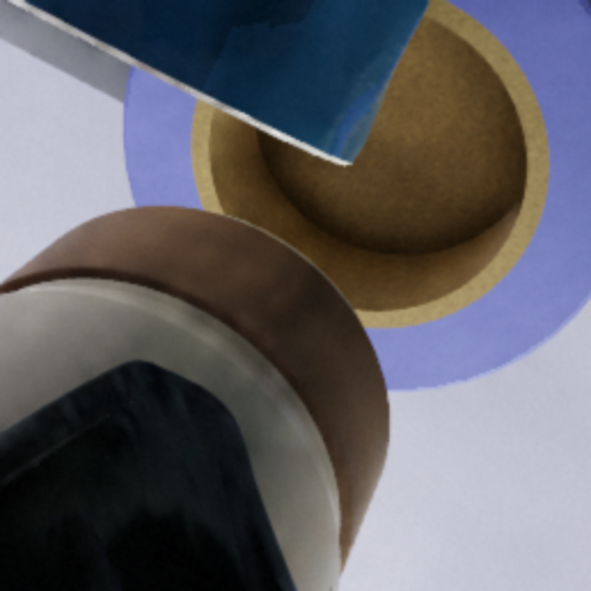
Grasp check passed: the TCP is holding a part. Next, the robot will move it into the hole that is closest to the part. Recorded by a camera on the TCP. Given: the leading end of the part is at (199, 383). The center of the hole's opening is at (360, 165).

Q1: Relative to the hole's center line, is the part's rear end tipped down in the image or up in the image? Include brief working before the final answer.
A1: Leading end at (199, 383)
10 mm back along its center line: (178, 411)
If it were straight, that would be at (178, 412)
The difference has a component of 1.5 px up in the image
At about 5.19 px/mm, that's 1.5 / 5.19 = 0.3 mm
Its rear end leans asin(0.3 / 10) = 2° that way, so its leading end points down in the image
Answer: Up
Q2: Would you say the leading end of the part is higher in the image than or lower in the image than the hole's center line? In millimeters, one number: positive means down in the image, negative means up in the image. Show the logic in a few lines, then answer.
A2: Leading end at (199, 383), hole at (360, 165)
Gap along the axis ≈ 86.1 mm
Pushed straight in, it lands at (333, 199)
Its miss has a component of 37.7 px down in the image
Scale that way ≈ 4.24 px/mm
Offset = 37.7 / 4.24 = 8.9 mm
Answer: 8.9
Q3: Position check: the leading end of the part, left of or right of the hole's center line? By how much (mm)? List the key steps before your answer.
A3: Leading end at (199, 383), hole at (360, 165)
Gap along the axis ≈ 86.1 mm
Pushed straight in, it lands at (333, 199)
Its miss has a component of 24.1 px left
Scale that way ≈ 4.45 px/mm
Offset = 24.1 / 4.45 = 5.4 mm
Answer: Left, 5.4 mm
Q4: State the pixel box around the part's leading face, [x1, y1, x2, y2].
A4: [30, 204, 386, 541]
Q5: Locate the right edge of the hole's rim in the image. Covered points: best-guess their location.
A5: (525, 189)
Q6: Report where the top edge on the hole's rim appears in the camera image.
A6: (375, 3)
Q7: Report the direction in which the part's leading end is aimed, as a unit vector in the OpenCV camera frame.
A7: [0.38, -0.44, 0.81]
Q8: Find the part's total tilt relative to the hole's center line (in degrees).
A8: 2°
